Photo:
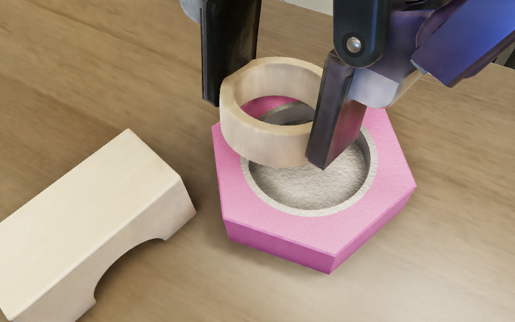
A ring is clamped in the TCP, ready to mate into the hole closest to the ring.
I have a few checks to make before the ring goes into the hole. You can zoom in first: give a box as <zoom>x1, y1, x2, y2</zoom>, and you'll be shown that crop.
<zoom>180, 10, 470, 300</zoom>
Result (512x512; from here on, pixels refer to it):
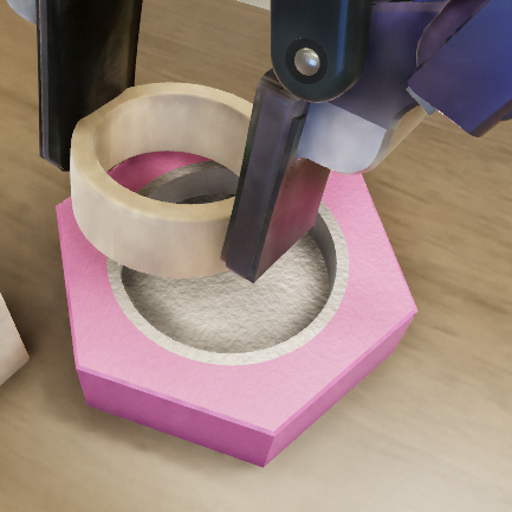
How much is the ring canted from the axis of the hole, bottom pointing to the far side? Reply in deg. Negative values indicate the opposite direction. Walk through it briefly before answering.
If it were straight, the ring would be seen about 36° from end-on
It's seen about 48° from end-on
Its tail end leans 48 - 36 = 12° to the far side, so its bottom points to the near side
=> -12
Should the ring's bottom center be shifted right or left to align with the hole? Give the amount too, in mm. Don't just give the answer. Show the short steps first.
Bottom at (174, 203), hole at (226, 253)
Gap along the axis ≈ 5.2 mm
Pushed straight in, it lands at (174, 217)
Its miss has a component of 53.3 px left
Scale that way ≈ 4.94 px/mm
Offset = 53.3 / 4.94 = 10.8 mm
=> right, 10.8 mm
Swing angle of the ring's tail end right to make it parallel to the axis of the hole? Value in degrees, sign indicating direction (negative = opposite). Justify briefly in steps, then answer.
Bottom at (174, 203)
10 mm back along its center line: (179, 164)
If it were straight, that would be at (174, 171)
The difference has a component of 4.4 px right
At about 5.28 px/mm, that's 4.4 / 5.28 = 0.8 mm
Its tail end leans asin(0.8 / 10) = 5° that way, so its bottom points left
=> -5
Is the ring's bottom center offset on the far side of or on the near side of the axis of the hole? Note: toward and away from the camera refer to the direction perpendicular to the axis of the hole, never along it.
far side
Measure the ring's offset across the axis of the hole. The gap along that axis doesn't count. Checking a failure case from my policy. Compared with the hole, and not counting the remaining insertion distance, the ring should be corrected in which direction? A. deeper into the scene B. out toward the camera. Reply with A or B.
B
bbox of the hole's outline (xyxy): [119, 168, 336, 352]
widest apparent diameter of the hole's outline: 218 px
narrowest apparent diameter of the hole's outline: 184 px
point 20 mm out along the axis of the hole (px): (232, 193)
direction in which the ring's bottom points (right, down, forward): [-0.05, 0.67, 0.74]
